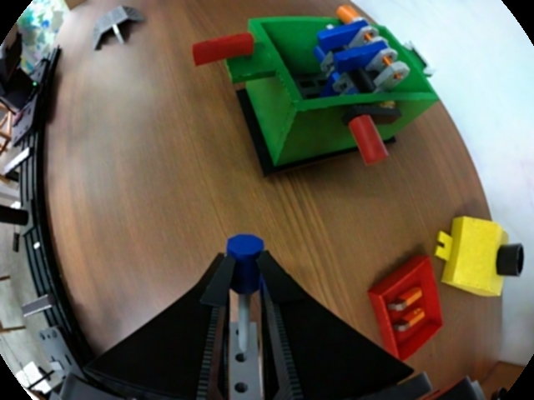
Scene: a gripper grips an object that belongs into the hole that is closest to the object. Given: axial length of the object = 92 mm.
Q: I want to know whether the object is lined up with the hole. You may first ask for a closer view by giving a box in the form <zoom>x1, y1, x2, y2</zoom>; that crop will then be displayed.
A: <zoom>200, 300, 300, 400</zoom>
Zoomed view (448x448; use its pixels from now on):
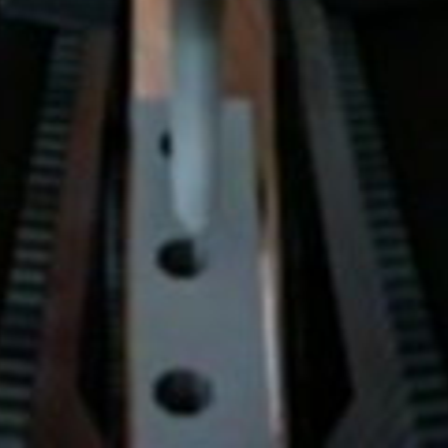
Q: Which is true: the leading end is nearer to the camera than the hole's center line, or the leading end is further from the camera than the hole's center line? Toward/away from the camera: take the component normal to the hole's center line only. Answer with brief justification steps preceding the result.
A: Leading end at (196, 226), hole at (183, 258)
Gap along the axis ≈ 15.5 mm
Pushed straight in, it lands at (197, 274)
Its miss has a component of 16.3 px nearer to the camera
Scale that way ≈ 4.61 px/mm
Offset = 16.3 / 4.61 = 3.5 mm
Answer: Nearer
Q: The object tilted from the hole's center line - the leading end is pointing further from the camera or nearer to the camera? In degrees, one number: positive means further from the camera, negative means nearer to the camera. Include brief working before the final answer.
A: If it were straight, the object would be seen about 35° from end-on
It's seen about 29° from end-on
Its back end leans 35 - 29 = 6° nearer to the camera, so its leading end points further from the camera
Answer: +6
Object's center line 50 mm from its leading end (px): (197, 32)
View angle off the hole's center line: 33 degrees
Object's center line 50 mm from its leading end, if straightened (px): (197, 3)
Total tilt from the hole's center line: 6 degrees
